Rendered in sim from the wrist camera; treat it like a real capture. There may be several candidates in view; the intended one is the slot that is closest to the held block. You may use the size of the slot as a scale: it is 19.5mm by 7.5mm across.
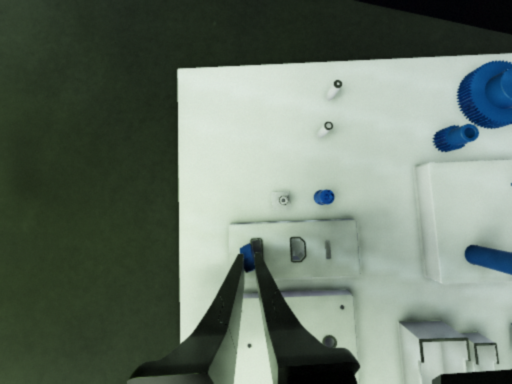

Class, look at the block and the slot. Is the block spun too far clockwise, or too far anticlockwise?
anticlockwise

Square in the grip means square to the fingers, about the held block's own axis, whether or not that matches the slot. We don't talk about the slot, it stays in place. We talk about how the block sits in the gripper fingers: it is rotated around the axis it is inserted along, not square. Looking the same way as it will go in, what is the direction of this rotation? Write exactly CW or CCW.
CCW

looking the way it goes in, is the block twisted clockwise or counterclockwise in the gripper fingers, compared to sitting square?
counterclockwise

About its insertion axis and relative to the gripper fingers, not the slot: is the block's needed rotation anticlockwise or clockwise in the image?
clockwise

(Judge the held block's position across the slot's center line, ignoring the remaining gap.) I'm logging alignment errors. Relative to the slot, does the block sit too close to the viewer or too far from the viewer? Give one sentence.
It sits too far from the viewer.

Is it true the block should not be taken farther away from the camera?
Yes

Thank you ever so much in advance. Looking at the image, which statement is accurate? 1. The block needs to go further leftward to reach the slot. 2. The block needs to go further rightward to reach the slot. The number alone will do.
2

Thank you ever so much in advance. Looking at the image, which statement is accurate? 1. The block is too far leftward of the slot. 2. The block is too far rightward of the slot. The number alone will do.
1
